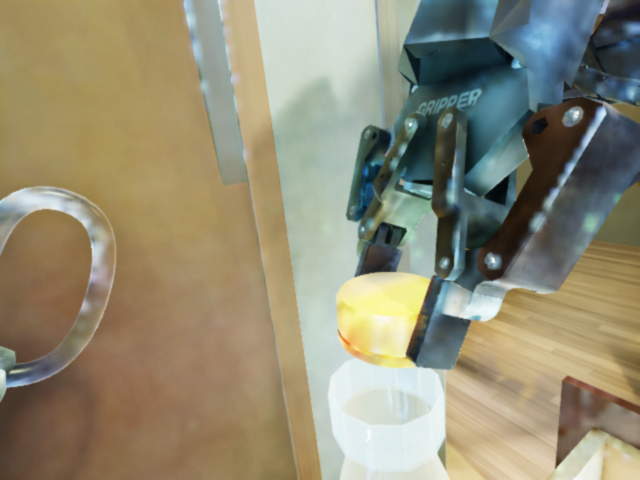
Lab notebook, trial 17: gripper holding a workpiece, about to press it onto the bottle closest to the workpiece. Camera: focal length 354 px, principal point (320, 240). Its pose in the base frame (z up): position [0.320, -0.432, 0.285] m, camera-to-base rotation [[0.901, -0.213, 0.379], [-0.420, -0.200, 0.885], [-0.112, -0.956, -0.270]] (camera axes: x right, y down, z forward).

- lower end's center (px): (392, 335)
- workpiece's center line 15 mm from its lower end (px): (391, 308)
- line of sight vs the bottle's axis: 51.6°
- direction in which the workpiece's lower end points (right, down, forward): [0.08, 0.96, 0.26]
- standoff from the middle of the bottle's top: 6 mm
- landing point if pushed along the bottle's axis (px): (392, 346)
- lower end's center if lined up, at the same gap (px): (382, 372)
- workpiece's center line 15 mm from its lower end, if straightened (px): (390, 308)
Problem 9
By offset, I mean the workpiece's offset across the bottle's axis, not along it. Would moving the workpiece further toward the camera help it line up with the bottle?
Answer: Yes
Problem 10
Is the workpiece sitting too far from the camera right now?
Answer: Yes
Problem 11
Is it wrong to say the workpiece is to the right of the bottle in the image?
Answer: No
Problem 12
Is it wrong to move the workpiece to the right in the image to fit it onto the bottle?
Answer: Yes
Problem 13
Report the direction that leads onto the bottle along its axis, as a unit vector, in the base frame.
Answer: [0.00, 0.00, -1.00]
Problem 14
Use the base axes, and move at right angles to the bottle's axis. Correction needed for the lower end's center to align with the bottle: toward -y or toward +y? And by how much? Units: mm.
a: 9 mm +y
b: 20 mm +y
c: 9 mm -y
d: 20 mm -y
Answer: d
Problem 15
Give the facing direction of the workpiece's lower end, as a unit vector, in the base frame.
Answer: [-0.04, 0.00, -1.00]
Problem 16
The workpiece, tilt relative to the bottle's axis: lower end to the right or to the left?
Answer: left
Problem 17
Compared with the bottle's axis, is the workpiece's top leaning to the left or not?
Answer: no
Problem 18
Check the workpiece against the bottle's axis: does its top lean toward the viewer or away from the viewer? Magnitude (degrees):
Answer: 1.0° away
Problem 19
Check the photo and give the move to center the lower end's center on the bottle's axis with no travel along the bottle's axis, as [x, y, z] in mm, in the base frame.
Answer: [-19.7, -20.4, 0.0]
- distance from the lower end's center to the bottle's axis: 28 mm
